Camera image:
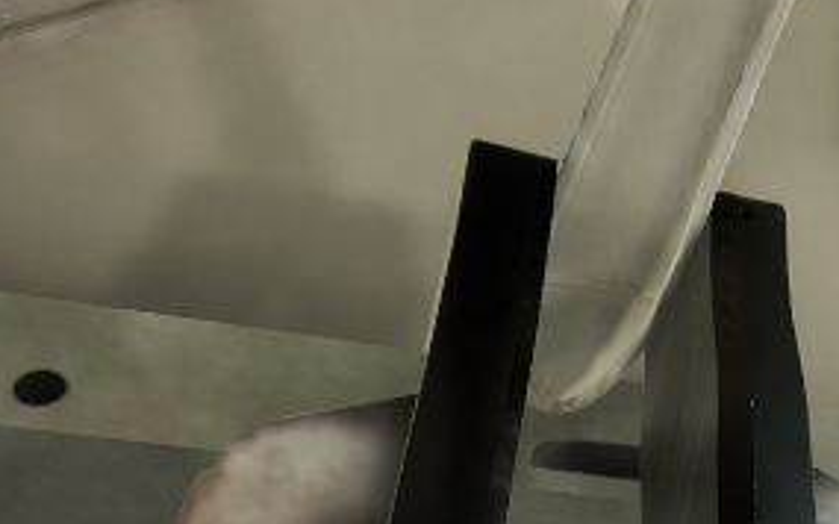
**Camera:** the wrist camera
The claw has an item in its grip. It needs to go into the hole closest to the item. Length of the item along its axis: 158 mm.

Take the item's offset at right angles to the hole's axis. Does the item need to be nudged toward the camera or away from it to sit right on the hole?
Toward it
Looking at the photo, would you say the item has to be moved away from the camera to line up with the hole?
No
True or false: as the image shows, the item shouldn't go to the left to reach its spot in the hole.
True
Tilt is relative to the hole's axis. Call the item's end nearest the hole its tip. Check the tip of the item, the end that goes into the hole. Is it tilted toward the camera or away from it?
Away from it
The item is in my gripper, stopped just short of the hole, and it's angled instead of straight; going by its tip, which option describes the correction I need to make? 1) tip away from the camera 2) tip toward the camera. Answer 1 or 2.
2
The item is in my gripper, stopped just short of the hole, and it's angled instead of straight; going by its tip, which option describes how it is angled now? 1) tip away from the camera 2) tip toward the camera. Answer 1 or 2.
1
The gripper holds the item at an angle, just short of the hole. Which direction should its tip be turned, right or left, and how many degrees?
Right, 3.2 degrees
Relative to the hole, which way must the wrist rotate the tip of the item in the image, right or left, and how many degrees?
Right, 3.2 degrees
